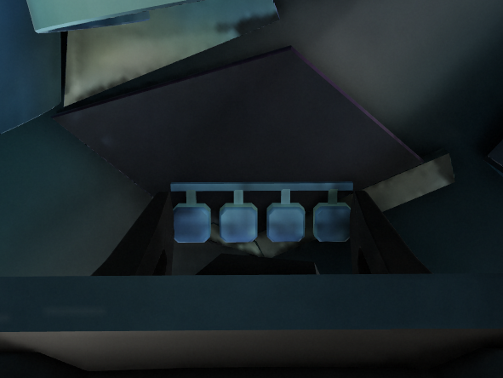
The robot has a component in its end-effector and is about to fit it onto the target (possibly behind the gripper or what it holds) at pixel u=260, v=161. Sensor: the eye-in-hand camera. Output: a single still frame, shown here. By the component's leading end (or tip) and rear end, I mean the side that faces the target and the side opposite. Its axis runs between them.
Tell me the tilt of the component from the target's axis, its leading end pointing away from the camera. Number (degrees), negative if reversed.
2

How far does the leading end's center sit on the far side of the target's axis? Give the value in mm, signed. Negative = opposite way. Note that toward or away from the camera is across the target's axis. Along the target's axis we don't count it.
13.9

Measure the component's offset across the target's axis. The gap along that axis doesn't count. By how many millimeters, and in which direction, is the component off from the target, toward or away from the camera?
13.9 mm away from the camera

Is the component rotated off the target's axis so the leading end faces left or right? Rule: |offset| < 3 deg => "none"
none
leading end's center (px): (262, 209)
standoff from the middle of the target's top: 1.1 mm
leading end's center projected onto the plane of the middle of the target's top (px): (262, 208)
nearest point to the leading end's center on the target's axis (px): (260, 163)
